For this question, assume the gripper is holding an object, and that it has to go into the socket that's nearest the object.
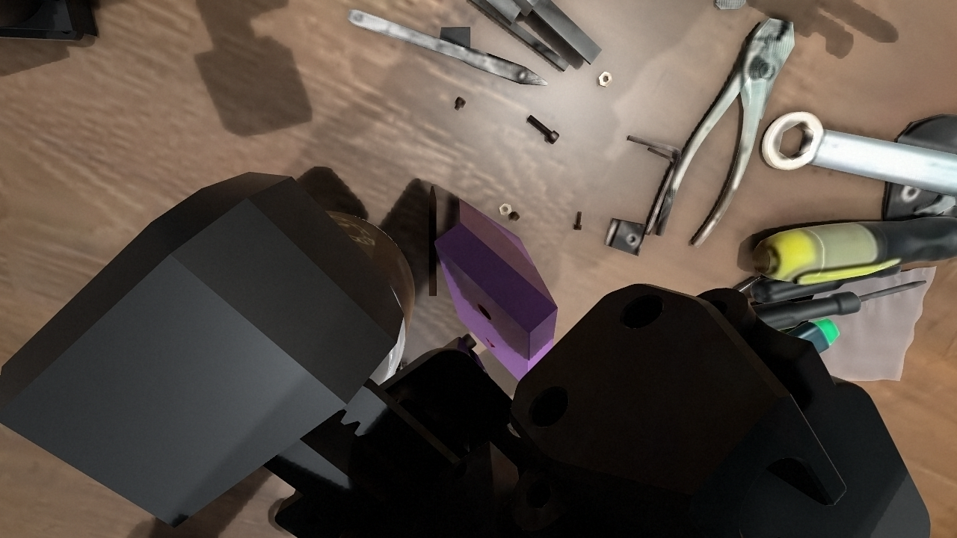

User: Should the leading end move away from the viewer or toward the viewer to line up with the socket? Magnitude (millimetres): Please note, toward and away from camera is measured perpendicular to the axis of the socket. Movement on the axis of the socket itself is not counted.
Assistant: away, 3 mm
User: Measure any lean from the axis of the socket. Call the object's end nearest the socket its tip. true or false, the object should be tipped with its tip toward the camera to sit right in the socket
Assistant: false
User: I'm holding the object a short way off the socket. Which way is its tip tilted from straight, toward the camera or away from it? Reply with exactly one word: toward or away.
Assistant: toward
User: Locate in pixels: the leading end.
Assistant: (472, 338)
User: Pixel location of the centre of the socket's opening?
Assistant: (484, 311)
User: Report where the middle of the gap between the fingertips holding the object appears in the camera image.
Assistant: (455, 350)
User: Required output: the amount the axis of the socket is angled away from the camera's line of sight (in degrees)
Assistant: 77°
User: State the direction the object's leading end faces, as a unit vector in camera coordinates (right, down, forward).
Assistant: [0.77, -0.64, 0.07]
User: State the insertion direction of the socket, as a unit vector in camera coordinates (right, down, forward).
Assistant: [0.75, -0.60, 0.28]
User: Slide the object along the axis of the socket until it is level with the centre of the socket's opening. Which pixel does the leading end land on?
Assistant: (493, 320)
